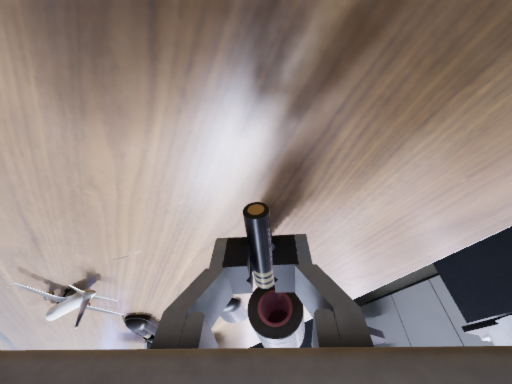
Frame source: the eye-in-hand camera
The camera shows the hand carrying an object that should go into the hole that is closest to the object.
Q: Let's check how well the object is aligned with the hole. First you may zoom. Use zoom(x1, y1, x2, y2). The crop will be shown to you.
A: zoom(200, 210, 340, 350)
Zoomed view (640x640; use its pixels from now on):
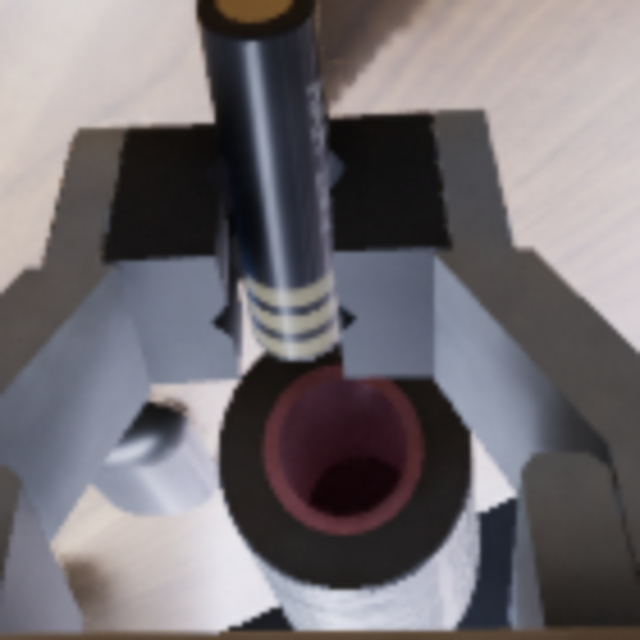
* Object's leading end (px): x=299, y=325
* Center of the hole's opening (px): x=342, y=444
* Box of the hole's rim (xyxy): [278, 379, 407, 516]
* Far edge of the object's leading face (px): x=286, y=286
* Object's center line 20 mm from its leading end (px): x=281, y=197
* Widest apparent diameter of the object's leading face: 96 px
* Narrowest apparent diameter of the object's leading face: 84 px
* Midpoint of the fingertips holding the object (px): x=285, y=153
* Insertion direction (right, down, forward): [0.16, 0.70, 0.69]
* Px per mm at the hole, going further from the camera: 9.2
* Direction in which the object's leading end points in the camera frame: [0.11, 0.83, 0.55]
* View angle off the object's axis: 35 degrees
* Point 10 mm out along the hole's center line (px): x=332, y=411
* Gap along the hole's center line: 18.6 mm
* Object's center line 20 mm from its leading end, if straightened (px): x=270, y=232
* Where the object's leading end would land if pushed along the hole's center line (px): x=319, y=393

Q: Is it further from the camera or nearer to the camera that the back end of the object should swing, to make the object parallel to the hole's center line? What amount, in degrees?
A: Nearer, 10 degrees

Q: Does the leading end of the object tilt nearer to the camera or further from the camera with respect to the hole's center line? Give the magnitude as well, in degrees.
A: Nearer, 10 degrees

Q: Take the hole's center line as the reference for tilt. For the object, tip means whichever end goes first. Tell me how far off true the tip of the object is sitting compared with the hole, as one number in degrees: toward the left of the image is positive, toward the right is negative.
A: 6°

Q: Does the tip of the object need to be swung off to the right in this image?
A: Yes.

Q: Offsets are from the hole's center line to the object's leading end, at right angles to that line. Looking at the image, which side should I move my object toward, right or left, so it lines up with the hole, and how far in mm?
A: Right, 0.8 mm

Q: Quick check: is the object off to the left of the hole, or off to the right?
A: It's off to the left.

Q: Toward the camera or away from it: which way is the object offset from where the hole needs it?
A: Away
